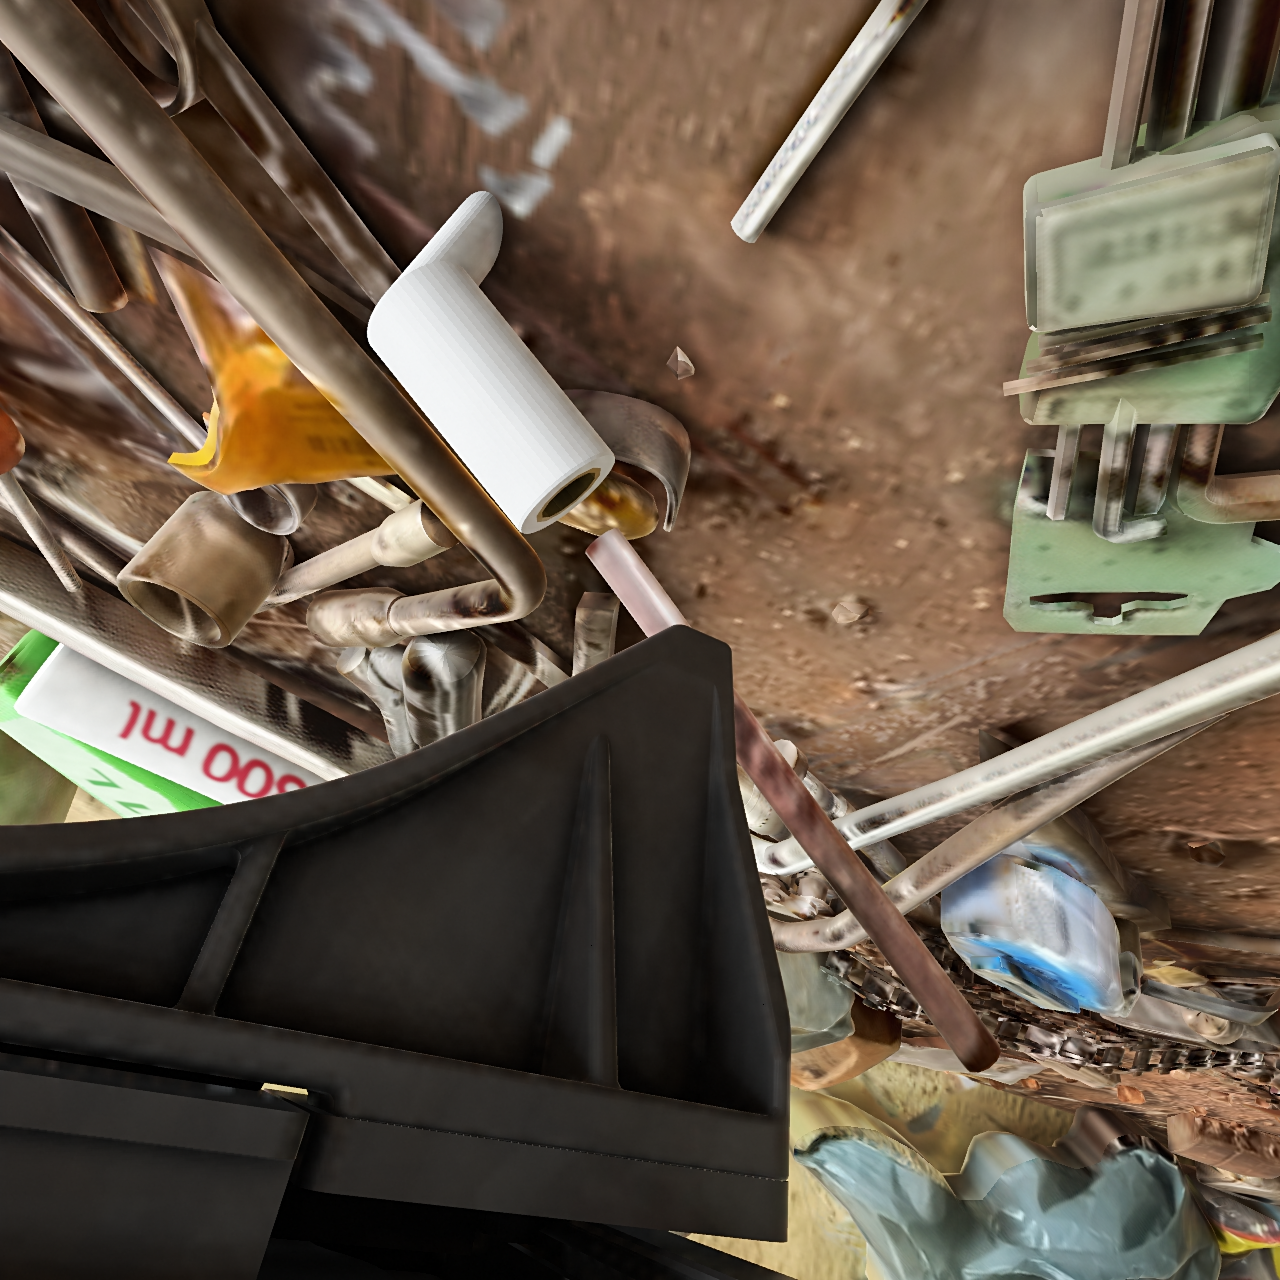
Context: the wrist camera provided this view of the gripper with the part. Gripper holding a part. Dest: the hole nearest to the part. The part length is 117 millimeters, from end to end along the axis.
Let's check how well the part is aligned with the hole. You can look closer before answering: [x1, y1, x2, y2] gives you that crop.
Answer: [450, 440, 700, 690]
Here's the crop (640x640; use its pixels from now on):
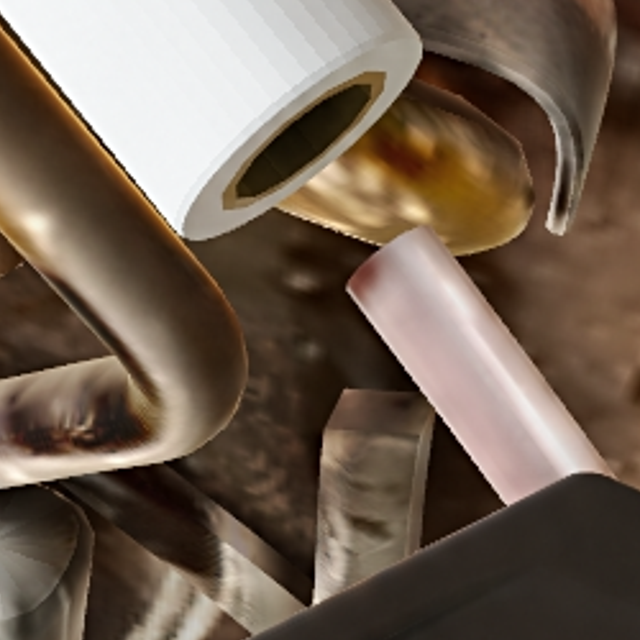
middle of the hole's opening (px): [303, 141]
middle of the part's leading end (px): [388, 257]
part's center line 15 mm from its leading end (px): [505, 417]
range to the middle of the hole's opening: 14.2 cm
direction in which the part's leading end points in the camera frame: [-0.59, -0.80, 0.08]
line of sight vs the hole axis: 76°
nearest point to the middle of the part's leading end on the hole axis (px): [389, 248]
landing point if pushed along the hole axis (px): [304, 153]
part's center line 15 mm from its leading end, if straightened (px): [513, 412]

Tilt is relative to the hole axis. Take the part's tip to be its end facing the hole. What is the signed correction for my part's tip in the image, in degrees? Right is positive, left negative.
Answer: -2°

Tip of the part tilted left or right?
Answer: Right

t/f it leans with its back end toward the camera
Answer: true

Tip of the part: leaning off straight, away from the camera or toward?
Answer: Away

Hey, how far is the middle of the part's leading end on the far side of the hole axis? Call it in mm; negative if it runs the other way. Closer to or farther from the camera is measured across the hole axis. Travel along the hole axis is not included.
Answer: 3.0

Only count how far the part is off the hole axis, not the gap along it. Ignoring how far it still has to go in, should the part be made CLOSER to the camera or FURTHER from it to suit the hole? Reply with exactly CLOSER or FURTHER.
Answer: CLOSER
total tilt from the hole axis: 4°
